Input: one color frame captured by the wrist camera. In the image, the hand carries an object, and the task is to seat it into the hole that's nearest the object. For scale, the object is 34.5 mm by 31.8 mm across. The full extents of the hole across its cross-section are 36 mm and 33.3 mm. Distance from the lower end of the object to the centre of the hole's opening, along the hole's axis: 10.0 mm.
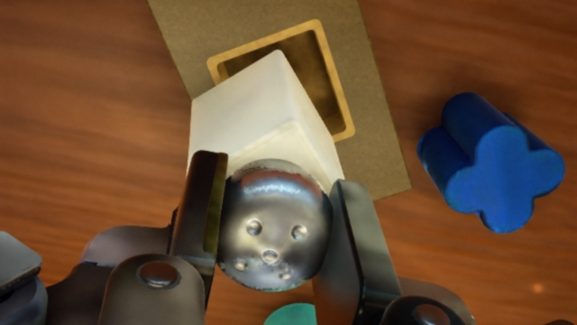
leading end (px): (263, 120)
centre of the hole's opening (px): (283, 98)
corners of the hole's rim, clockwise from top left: (214, 64), (314, 28), (347, 130), (255, 162)
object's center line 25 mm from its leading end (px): (265, 149)
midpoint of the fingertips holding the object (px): (271, 209)
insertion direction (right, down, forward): [-0.05, -0.40, 0.91]
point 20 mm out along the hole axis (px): (286, 118)
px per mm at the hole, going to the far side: 3.0
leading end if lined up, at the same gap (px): (284, 107)

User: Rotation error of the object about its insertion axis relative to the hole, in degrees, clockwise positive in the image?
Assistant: -11

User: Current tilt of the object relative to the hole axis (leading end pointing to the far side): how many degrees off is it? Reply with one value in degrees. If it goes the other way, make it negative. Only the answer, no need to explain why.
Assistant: 2

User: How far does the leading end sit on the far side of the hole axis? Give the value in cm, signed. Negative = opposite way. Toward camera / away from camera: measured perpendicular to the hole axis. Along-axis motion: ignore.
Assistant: 0.37

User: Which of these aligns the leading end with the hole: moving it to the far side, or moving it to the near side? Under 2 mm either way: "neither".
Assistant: near side
